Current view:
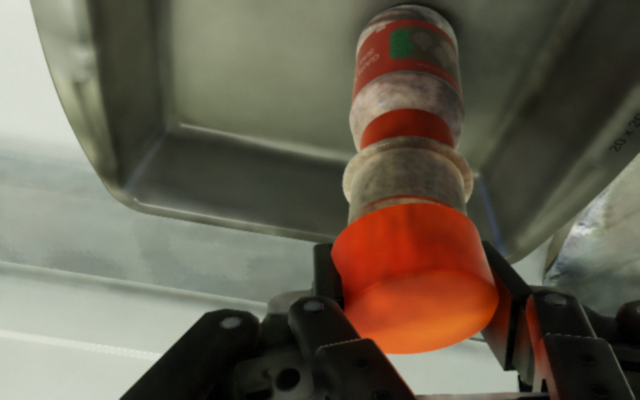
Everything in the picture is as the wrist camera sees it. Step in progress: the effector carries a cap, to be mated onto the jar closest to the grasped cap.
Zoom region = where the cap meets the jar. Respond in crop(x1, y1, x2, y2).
crop(230, 90, 540, 400)
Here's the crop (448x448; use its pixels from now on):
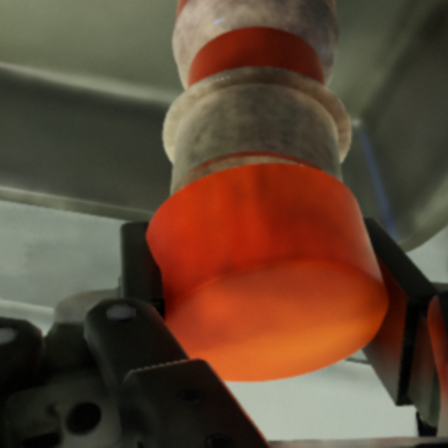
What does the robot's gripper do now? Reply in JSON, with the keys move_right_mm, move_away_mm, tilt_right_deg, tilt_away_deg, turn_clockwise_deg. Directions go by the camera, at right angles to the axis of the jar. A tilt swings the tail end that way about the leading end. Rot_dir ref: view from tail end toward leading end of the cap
{"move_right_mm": 1.0, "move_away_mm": 8.9, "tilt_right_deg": -9, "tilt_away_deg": -2, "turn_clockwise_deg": 0}
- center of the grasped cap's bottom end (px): [251, 232]
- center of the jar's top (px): [255, 210]
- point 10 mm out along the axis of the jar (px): [256, 246]
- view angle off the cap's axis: 55 degrees
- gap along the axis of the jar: 13.0 mm
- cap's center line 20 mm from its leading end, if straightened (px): [252, 317]
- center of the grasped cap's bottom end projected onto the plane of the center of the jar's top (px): [251, 184]
